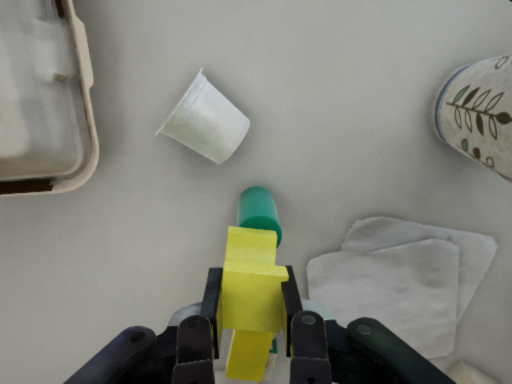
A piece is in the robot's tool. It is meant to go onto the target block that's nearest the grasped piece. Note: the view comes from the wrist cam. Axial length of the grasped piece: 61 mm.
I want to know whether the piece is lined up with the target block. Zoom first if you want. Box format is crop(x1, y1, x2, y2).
crop(160, 170, 350, 360)
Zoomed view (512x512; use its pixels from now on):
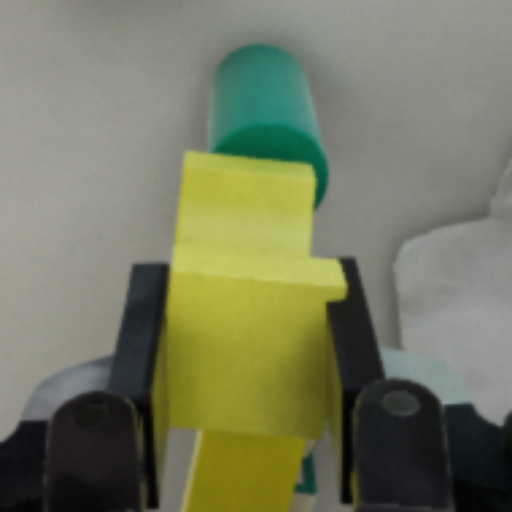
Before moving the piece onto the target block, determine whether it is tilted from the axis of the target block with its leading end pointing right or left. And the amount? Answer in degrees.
Left, 1 deg
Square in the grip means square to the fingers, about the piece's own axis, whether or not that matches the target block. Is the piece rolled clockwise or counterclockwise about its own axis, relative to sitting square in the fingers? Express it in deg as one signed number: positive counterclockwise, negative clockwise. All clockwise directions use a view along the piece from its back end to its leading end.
-8
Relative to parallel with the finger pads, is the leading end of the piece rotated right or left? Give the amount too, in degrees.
Left, 1 deg
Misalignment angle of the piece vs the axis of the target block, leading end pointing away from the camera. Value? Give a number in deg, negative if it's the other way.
+5
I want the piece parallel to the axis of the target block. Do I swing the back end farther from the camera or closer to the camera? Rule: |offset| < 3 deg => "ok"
Farther
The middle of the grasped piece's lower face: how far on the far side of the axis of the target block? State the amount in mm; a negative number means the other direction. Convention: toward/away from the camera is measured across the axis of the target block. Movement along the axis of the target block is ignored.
+8.2
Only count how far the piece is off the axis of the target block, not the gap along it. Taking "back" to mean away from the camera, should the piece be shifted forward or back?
forward
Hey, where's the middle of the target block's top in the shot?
[267, 179]
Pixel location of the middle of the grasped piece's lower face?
[241, 217]
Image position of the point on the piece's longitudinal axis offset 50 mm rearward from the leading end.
[247, 325]
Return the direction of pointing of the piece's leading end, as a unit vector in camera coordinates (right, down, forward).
[-0.04, -0.22, 0.97]
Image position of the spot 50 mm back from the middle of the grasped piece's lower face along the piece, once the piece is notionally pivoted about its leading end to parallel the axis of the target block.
[244, 349]
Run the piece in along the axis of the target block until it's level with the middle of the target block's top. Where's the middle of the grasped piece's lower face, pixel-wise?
[241, 213]
